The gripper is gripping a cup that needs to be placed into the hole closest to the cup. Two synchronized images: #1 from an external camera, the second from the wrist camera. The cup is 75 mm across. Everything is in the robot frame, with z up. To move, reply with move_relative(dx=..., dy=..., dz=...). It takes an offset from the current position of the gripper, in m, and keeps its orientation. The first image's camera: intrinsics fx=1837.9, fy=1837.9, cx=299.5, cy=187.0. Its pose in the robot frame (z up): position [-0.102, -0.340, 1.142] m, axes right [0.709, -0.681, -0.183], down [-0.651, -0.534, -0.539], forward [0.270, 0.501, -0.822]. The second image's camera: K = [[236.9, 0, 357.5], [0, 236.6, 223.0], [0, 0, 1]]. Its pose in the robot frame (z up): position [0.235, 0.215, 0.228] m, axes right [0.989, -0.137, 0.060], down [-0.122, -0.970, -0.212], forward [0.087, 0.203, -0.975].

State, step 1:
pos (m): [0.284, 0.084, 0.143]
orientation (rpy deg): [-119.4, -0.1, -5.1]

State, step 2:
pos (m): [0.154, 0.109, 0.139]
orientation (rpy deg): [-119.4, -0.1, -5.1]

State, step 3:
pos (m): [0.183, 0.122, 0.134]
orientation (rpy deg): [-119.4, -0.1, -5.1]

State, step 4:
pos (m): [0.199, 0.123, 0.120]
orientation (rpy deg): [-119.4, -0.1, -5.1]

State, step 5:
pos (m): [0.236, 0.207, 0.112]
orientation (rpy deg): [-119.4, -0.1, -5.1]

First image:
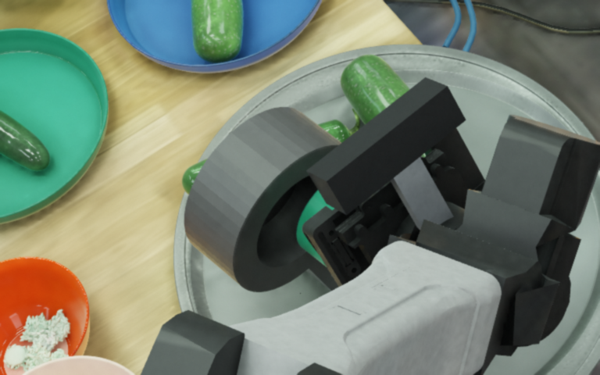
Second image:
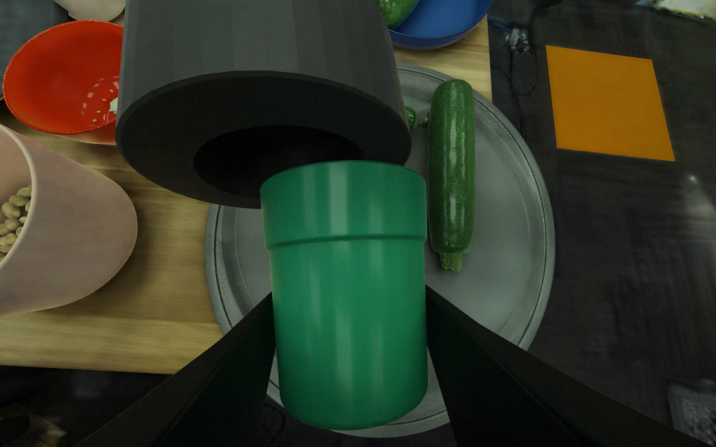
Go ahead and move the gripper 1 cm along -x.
move_relative(dx=-0.010, dy=0.000, dz=0.000)
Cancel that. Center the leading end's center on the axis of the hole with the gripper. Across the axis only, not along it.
move_relative(dx=-0.025, dy=0.000, dz=0.000)
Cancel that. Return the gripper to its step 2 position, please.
move_relative(dx=-0.082, dy=-0.098, dz=0.027)
